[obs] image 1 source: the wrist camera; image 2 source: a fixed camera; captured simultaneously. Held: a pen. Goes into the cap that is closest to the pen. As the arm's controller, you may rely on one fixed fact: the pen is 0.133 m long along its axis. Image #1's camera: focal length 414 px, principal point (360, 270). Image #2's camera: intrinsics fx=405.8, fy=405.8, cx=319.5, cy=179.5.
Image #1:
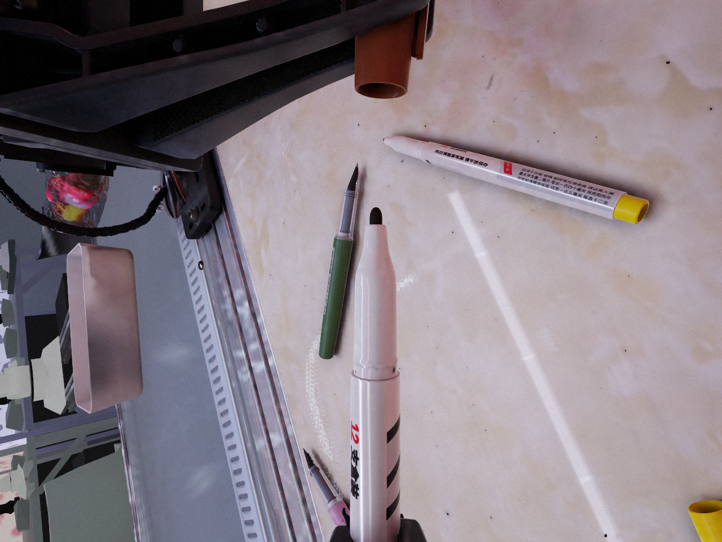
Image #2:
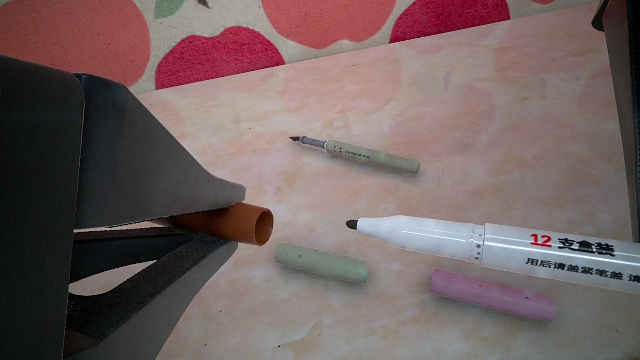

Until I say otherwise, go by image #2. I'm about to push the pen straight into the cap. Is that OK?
Not yet. Tilt the pen's rear end 3.2 degrees nearer to the camera, pivoting on its leading end. Move the pen 5 mm toward the bottom of the picture. Then guide it straight in.
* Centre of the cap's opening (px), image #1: (380, 90)
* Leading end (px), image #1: (375, 207)
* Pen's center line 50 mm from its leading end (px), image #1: (375, 455)
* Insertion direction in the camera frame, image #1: [0.06, -0.99, -0.11]
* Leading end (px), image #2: (345, 223)
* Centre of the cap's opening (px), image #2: (264, 227)
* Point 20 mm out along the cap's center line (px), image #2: (329, 241)
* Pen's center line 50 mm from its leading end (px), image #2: (567, 257)
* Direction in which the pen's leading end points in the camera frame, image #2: [-0.93, -0.11, 0.34]
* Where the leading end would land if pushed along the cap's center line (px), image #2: (268, 208)
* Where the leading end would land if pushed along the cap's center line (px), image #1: (383, 81)
